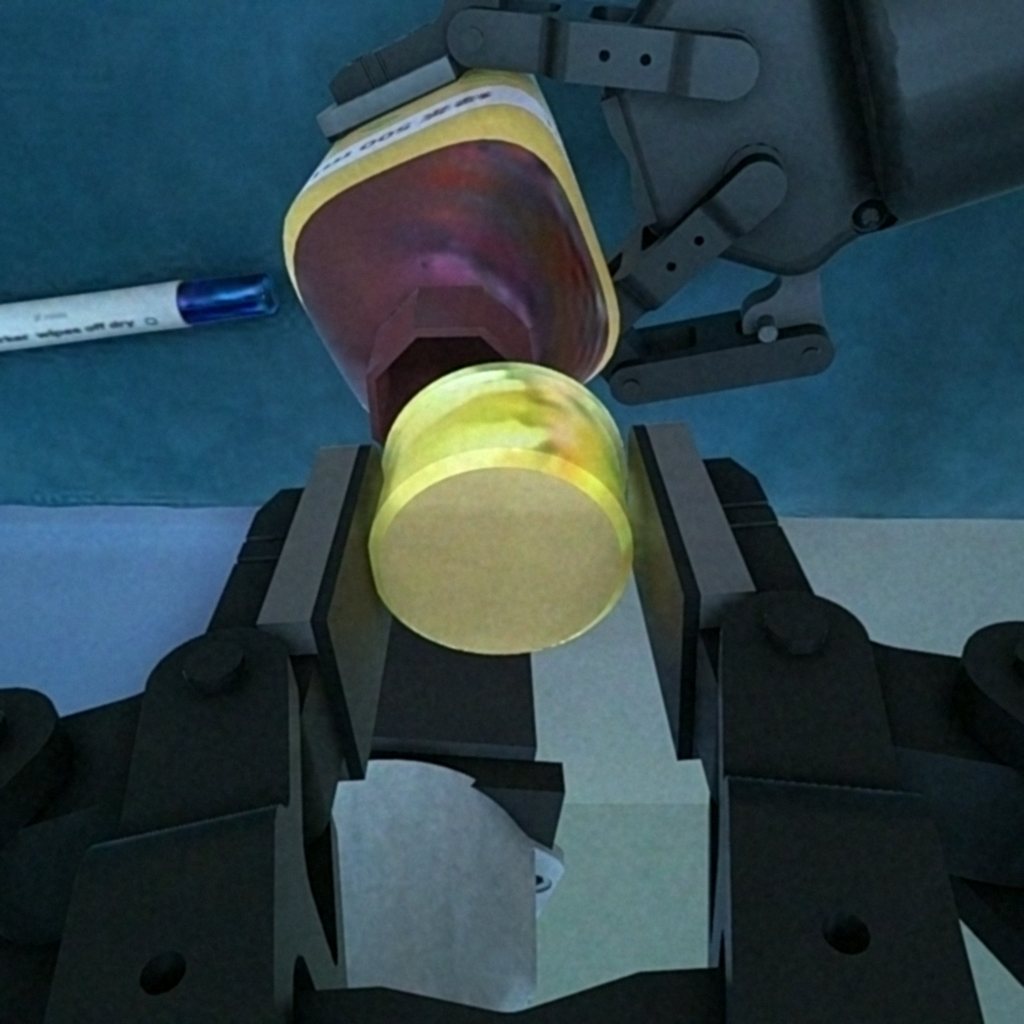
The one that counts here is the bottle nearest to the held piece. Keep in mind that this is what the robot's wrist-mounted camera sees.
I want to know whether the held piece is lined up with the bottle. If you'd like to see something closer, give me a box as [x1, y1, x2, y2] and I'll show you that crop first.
[220, 220, 710, 710]
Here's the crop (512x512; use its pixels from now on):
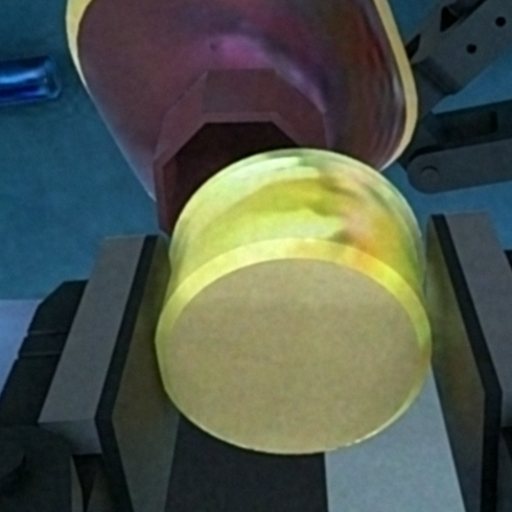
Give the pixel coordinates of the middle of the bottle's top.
(242, 195)
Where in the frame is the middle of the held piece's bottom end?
(297, 261)
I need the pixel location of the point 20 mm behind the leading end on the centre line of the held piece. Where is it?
(297, 349)
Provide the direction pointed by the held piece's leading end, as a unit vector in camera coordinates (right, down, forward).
[-0.01, -0.55, 0.84]
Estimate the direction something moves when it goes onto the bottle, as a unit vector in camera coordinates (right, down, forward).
[-0.03, -0.53, 0.85]
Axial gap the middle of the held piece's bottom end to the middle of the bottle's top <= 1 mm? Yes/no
no
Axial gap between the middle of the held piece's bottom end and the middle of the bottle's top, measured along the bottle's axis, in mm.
19.3 mm
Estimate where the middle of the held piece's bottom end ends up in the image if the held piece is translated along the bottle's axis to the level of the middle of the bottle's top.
(294, 197)
